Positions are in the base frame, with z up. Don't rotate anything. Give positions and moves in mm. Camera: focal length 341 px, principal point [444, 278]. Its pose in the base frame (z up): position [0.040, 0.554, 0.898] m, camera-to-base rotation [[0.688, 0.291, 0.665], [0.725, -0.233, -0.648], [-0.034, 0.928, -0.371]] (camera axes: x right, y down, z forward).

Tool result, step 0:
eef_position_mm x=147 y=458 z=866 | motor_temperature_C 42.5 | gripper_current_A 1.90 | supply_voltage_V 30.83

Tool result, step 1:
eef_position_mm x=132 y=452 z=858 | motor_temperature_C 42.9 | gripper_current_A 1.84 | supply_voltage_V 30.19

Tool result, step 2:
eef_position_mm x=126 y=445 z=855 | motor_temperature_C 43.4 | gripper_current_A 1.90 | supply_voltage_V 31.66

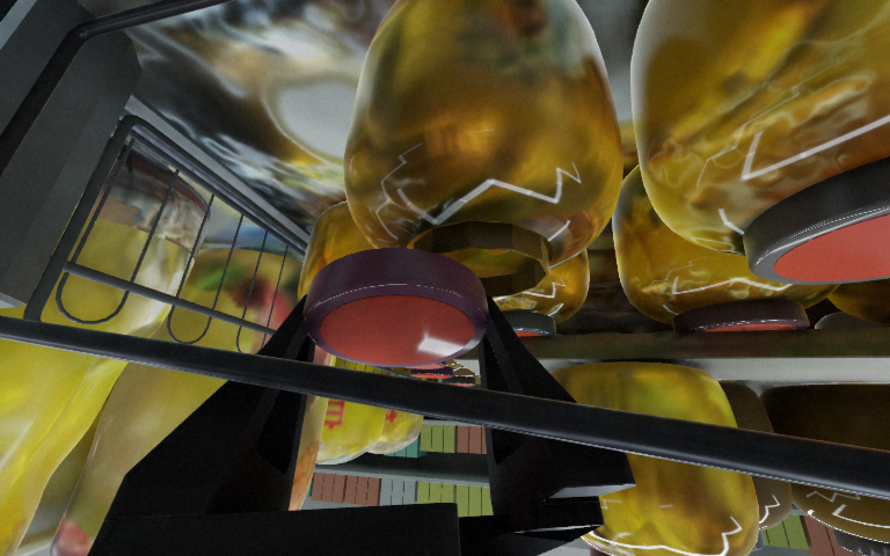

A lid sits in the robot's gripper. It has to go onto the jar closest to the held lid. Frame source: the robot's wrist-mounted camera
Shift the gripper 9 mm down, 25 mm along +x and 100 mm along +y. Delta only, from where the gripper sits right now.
x=25 y=100 z=-9
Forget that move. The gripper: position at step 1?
x=132 y=452 z=858
